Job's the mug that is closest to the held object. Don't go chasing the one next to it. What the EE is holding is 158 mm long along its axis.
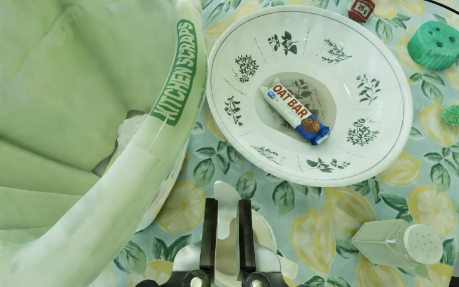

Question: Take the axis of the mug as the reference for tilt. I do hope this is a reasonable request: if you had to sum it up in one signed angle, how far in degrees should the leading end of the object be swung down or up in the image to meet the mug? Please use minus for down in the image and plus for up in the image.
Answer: +8°
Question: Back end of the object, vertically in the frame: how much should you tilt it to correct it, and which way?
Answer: 8°, down
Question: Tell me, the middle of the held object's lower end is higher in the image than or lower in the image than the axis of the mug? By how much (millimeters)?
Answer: higher, 7.3 mm
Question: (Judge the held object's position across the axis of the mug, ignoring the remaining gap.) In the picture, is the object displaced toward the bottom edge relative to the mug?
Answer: No
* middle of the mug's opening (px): [238, 246]
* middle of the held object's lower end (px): [221, 238]
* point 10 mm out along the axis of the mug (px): [239, 246]
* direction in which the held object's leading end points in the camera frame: [-0.05, 0.51, 0.86]
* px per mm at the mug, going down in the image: 1.0
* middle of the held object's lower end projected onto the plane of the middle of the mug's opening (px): [221, 238]
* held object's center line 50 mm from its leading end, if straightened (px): [223, 237]
